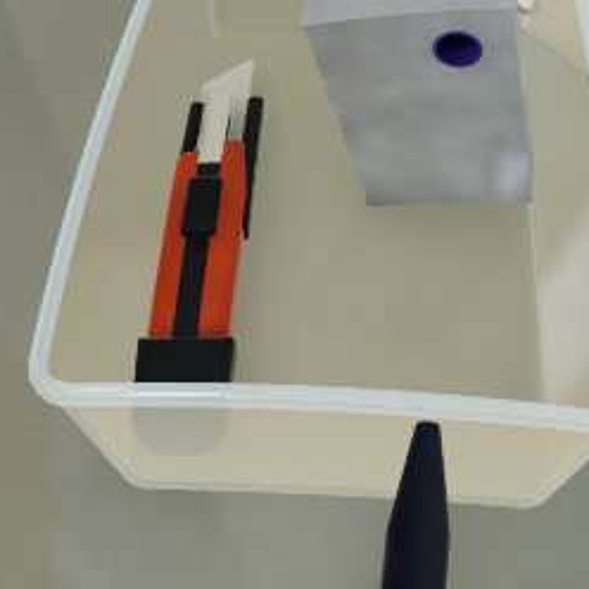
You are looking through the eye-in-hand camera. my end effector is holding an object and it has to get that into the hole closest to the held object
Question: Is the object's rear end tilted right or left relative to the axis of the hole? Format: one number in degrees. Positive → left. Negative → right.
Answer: 0
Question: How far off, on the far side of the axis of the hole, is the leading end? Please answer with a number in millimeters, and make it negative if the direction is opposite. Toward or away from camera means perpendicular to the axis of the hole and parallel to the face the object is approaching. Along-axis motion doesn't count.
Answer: 4.1
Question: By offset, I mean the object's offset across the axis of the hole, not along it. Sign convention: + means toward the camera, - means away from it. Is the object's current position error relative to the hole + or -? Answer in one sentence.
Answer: The error is -.
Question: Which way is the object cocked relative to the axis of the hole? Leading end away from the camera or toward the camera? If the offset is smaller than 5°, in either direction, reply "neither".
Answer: neither
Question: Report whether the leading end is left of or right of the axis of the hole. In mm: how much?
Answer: Left, 0.1 mm
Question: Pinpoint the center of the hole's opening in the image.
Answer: (457,49)
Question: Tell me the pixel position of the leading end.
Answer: (428,420)
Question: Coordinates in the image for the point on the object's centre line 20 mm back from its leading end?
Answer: (417,542)
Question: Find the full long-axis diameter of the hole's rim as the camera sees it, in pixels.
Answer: 43 px
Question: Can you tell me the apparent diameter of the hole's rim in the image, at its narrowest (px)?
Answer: 31 px
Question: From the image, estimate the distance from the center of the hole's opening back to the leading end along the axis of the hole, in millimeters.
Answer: 87.4 mm
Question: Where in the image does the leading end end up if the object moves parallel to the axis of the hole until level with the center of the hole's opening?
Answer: (456,63)
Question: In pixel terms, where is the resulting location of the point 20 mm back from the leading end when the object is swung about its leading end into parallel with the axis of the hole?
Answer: (417,541)
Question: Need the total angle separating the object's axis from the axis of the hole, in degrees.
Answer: 1°
